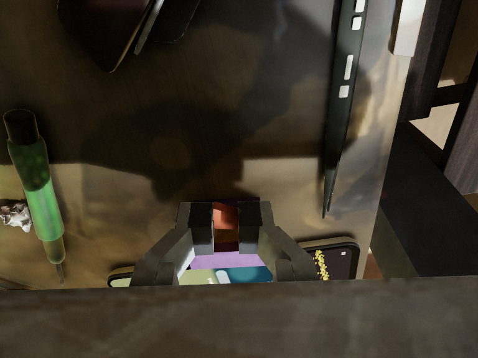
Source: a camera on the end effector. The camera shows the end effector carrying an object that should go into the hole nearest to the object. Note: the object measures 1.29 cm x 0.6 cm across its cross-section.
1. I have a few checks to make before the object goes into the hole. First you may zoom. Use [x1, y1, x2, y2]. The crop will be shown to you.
[160, 180, 260, 280]
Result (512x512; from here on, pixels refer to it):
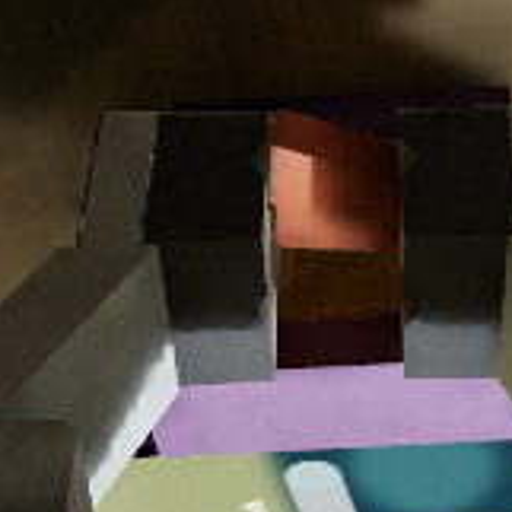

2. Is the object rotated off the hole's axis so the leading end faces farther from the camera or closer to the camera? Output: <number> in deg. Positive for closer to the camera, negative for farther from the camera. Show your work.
Leading end at (340,231)
10 mm back along its center line: (330,158)
If it were straight, that would be at (331,159)
The difference has a component of 1.0 px farther from the camera
At about 8.33 px/mm, that's 1.0 / 8.33 = 0.1 mm
Its tail end leans asin(0.1 / 10) = 1° that way, so its leading end points closer to the camera
Answer: 1

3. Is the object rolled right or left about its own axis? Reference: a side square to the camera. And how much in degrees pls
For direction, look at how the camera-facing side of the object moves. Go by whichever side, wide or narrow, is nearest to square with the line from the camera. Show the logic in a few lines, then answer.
Across its leading end, its midline runs from (275,228) to (406,233)
Square to the camera, that would run from (274,240) to (405,222)
So it's rolled about 13° left
Answer: Left, 13°

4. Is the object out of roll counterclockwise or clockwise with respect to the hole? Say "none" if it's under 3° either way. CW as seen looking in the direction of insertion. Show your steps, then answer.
Across its leading end, its midline runs from (275,228) to (406,233)
Matched to the hole, that would run from (274,235) to (406,227)
So it's rolled about 7° clockwise
Answer: Clockwise

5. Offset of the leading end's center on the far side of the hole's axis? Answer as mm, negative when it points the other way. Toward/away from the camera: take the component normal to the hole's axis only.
1.9

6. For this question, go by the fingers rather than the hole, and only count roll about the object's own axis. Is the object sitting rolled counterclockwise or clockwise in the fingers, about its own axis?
Clockwise

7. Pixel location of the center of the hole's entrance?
(362,260)

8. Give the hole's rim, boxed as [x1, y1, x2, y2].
[264, 211, 461, 313]

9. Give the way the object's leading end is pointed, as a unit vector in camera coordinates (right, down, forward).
[0.06, 0.75, 0.65]

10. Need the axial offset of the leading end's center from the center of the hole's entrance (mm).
2.3 mm

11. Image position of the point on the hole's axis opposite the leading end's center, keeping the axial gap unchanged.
(360,245)

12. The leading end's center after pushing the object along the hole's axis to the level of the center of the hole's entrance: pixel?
(342,246)
